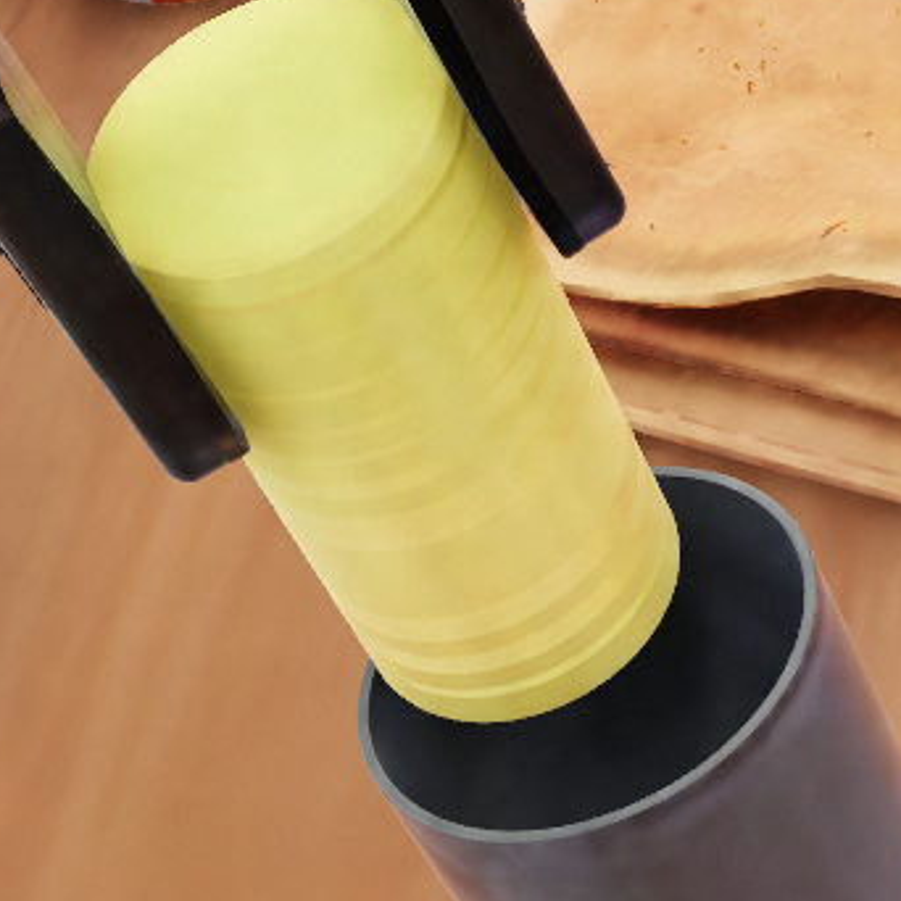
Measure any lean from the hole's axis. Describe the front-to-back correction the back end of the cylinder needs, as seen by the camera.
Leaning away from the camera
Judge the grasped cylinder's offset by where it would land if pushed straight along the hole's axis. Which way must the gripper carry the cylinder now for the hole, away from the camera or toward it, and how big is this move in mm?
Toward the camera, 5.6 mm.
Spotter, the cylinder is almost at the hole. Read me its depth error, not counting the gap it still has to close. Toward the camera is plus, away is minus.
-5.6 mm
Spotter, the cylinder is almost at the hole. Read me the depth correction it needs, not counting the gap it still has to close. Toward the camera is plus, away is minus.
+5.6 mm
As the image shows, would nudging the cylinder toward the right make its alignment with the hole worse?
No
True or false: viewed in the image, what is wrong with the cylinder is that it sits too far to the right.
False
